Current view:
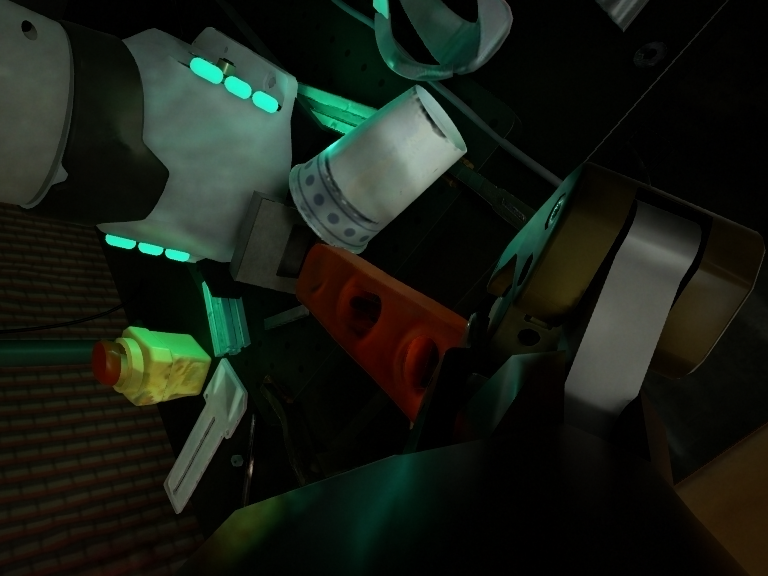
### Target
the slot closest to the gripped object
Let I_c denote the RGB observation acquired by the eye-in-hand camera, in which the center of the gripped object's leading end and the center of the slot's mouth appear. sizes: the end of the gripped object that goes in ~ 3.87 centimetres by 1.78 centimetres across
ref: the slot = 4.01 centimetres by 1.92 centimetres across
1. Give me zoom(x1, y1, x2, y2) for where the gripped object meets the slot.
zoom(240, 190, 450, 400)
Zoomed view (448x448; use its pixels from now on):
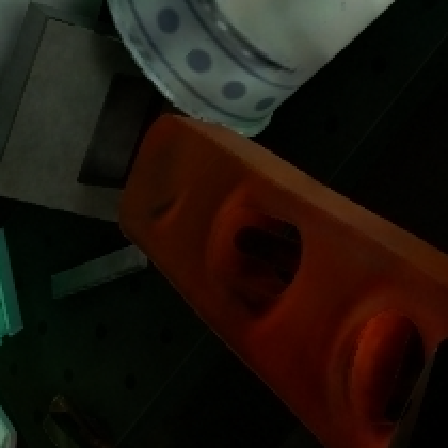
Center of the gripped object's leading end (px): (159, 168)
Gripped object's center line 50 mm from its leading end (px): (234, 228)
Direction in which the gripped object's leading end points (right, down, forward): [-0.49, -0.33, 0.80]
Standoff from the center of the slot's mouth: 37.6 mm
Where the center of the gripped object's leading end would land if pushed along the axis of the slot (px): (123, 132)
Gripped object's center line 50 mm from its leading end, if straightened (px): (221, 230)
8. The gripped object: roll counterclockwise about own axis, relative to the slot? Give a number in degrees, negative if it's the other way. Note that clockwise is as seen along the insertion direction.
-2
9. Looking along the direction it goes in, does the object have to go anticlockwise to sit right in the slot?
Yes
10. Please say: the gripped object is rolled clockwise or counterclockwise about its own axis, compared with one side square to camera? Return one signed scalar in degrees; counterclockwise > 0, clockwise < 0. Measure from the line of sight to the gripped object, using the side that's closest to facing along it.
20
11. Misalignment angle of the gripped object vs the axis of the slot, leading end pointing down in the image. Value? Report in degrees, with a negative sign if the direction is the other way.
0
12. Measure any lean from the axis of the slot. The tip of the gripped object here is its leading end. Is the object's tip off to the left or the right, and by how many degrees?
The left, 4°
